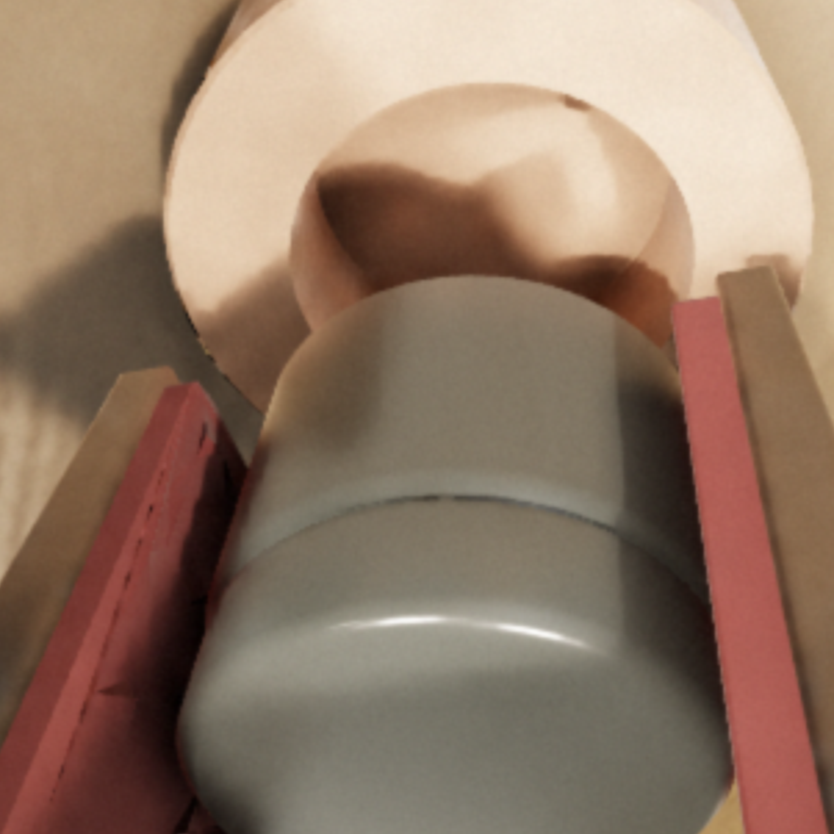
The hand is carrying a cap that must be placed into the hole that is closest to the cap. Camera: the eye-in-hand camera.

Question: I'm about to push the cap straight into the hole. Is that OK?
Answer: Not yet. Swing the cap's rear end 3° right, pivoting on its leading end. Shift the cap 3.8 mm towards the camera. Then push it straight in.
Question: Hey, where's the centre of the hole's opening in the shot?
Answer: (494, 273)
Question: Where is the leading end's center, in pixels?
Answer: (484, 454)
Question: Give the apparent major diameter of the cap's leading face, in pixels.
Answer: 430 px
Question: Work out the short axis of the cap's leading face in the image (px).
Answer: 315 px
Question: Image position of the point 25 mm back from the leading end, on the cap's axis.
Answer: (459, 765)
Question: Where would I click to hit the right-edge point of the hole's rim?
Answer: (693, 274)
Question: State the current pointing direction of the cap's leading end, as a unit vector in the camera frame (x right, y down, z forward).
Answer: [0.00, -0.64, 0.77]
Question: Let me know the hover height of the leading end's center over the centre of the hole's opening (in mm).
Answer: 18.1 mm
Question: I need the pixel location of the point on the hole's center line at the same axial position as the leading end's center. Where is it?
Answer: (495, 415)
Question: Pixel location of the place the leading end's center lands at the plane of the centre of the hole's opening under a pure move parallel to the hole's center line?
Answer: (485, 310)
